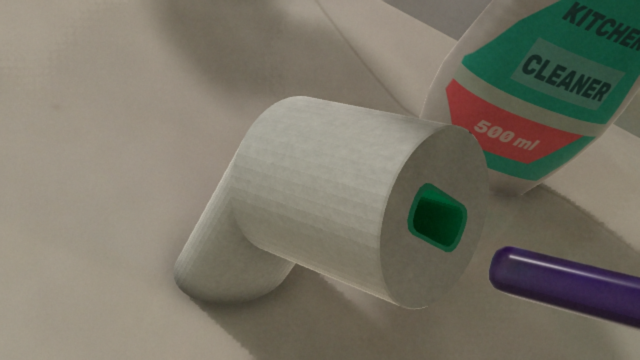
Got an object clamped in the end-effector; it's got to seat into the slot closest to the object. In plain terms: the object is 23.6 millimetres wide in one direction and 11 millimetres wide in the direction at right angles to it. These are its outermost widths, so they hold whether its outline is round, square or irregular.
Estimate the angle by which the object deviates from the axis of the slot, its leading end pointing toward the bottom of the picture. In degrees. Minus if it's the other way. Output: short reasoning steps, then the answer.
Leading end at [495, 267]
30 mm back along its center line: [625, 301]
If it were straight, that would be at [617, 308]
The difference has a component of 8.6 px toward the top of the picture
At about 4.51 px/mm, that's 8.6 / 4.51 = 1.9 mm
Its tail end leans asin(1.9 / 30) = 4° that way, so its leading end points toward the bottom of the picture
So: +4
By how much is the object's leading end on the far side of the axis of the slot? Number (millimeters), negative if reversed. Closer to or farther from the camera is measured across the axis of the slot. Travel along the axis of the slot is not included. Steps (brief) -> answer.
Leading end at [495, 267], slot at [439, 219]
Gap along the axis ≈ 23.1 mm
Pushed straight in, it lands at [418, 242]
Its miss has a component of 12.2 px to the near side
Scale that way ≈ 1.99 px/mm
Offset = 12.2 / 1.99 = 6.1 mm
So: -6.1
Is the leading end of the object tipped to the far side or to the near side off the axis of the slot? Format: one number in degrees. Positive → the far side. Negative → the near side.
-15
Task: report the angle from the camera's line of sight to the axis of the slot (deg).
59°
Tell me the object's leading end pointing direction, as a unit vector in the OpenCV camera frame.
[-0.87, -0.20, 0.44]
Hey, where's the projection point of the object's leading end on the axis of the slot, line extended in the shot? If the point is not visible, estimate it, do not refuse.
[515, 241]
